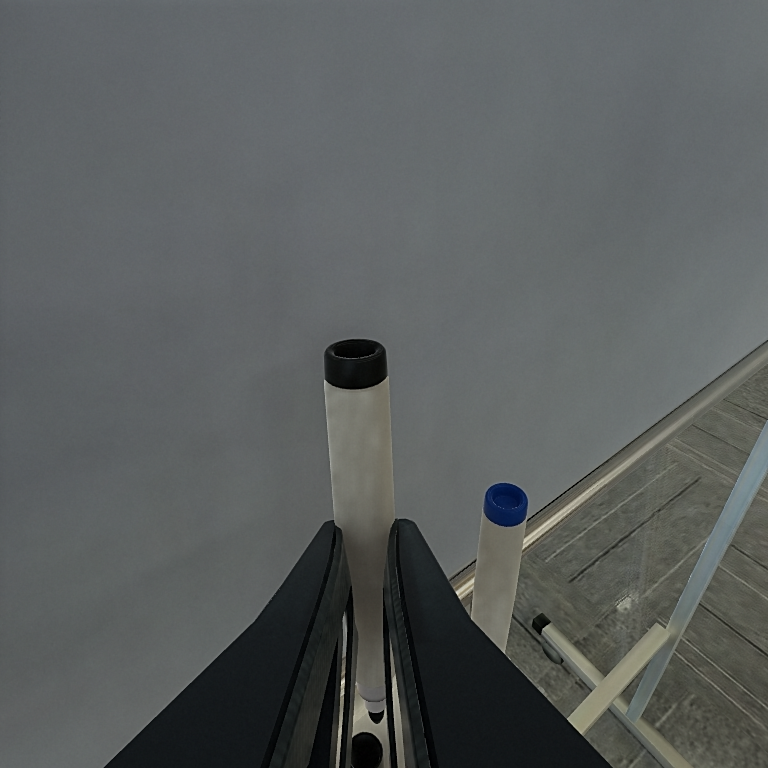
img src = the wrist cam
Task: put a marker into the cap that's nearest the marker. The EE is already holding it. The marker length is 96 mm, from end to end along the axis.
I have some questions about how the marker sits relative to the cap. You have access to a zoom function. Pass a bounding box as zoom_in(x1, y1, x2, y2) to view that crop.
zoom_in(280, 598, 450, 768)
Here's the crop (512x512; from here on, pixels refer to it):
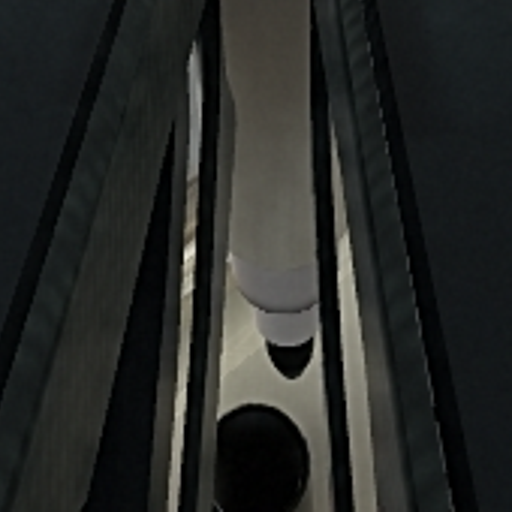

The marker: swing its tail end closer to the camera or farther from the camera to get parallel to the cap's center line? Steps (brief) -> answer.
If it were straight, the marker would be seen about 21° from end-on
It's seen about 31° from end-on
Its tail end leans 31 - 21 = 10° farther from the camera, so its leading end points closer to the camera
Answer: closer

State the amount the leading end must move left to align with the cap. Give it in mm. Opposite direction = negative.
4.1

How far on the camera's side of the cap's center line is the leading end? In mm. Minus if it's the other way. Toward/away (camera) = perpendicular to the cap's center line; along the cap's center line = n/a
5.2

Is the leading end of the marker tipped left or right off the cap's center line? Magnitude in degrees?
1° left

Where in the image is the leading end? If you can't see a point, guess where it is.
(292, 370)

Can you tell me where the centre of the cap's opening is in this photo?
(253, 464)

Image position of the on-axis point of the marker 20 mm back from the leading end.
(282, 204)

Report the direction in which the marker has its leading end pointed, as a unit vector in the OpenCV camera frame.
[0.03, 0.90, 0.44]

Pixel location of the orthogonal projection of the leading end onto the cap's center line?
(234, 309)

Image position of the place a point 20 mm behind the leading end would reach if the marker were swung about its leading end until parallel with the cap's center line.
(282, 250)

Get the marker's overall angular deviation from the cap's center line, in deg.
10
